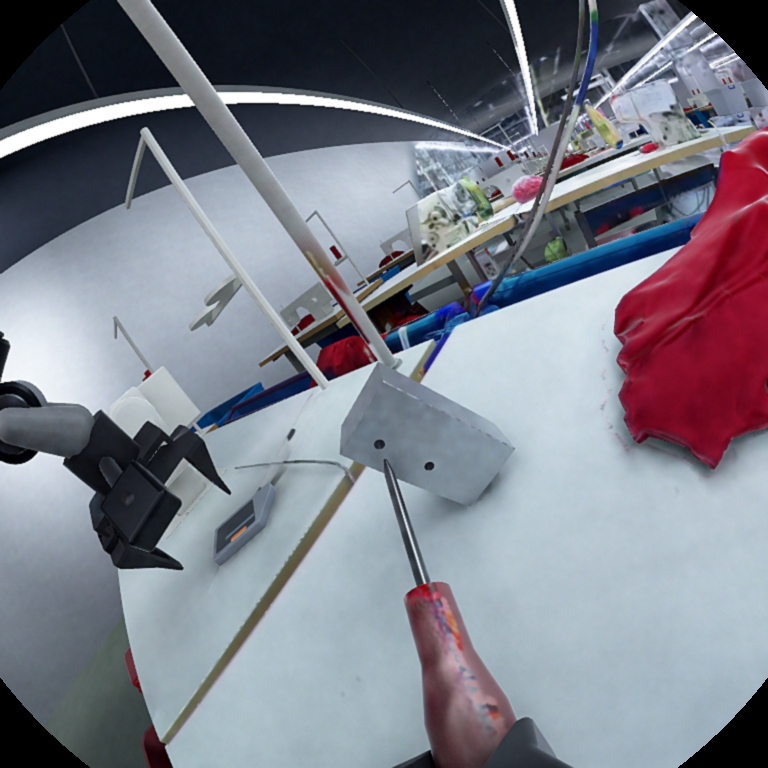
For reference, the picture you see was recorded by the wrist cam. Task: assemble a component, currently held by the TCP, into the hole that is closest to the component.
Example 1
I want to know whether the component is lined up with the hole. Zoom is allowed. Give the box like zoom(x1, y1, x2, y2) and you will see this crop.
zoom(320, 400, 420, 500)
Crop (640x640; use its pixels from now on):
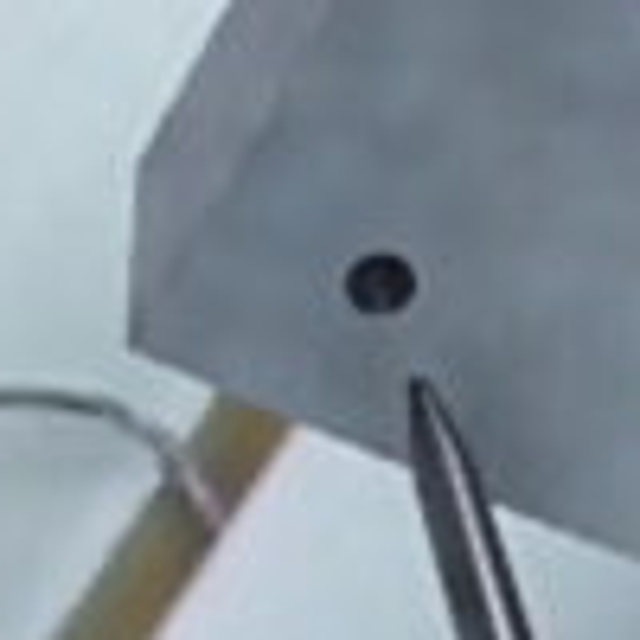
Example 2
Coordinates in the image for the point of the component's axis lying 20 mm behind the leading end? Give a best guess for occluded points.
[468, 552]
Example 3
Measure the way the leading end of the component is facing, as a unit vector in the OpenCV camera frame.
[-0.17, -0.38, 0.91]
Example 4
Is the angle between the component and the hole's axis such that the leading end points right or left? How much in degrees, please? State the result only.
Left, 4 deg
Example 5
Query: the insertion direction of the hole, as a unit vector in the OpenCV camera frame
[-0.09, -0.33, 0.94]
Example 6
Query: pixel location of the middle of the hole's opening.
[380, 284]
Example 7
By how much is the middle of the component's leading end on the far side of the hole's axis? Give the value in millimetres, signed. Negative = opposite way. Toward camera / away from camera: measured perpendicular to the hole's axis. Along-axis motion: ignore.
8.0
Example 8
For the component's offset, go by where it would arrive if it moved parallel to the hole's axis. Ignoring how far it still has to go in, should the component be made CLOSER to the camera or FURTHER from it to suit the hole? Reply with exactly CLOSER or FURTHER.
CLOSER
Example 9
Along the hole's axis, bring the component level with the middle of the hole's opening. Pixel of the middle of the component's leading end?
[415, 370]
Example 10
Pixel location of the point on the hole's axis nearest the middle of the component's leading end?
[382, 299]
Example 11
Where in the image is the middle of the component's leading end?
[418, 385]
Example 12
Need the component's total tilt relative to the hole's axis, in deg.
5 deg
